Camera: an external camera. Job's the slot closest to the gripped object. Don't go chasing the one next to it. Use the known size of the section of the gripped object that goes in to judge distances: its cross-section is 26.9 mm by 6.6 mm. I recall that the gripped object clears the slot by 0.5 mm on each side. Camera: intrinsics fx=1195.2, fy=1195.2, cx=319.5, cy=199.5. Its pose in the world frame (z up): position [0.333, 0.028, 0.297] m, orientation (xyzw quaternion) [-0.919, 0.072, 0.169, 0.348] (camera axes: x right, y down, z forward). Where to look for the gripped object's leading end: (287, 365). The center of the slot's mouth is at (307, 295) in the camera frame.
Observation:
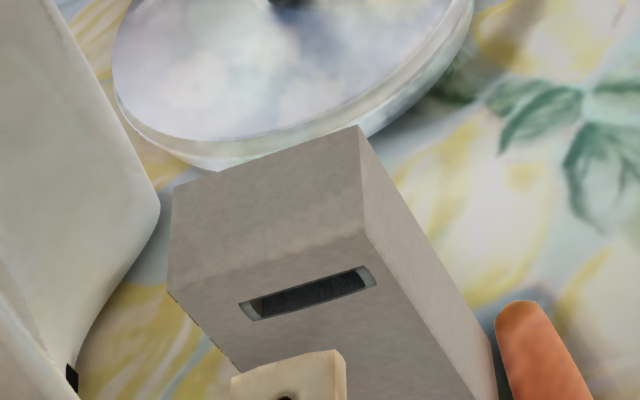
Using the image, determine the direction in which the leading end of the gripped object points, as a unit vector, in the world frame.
[0.00, 1.00, -0.04]
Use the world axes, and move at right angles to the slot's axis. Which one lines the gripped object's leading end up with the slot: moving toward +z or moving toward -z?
-z
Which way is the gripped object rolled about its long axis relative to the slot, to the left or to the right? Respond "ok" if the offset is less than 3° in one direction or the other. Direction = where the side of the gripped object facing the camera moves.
ok
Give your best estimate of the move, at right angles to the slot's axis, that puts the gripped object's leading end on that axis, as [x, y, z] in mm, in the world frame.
[4.4, 0.1, -2.4]
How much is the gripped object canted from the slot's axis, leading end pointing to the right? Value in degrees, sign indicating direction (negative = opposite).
2
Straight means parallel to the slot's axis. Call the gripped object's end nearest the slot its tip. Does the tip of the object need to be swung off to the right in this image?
No.
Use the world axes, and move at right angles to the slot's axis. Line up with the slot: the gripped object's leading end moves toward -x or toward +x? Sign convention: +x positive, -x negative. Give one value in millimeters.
4.4
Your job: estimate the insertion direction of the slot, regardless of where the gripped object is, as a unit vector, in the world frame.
[-0.01, 1.00, 0.00]
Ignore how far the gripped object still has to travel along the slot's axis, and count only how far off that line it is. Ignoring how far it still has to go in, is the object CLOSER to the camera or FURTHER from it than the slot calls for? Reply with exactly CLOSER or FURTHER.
CLOSER
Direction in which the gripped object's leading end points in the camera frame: [0.00, -0.72, 0.69]
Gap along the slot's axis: 20.1 mm
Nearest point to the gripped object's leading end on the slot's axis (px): (309, 366)
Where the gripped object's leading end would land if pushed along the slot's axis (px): (286, 293)
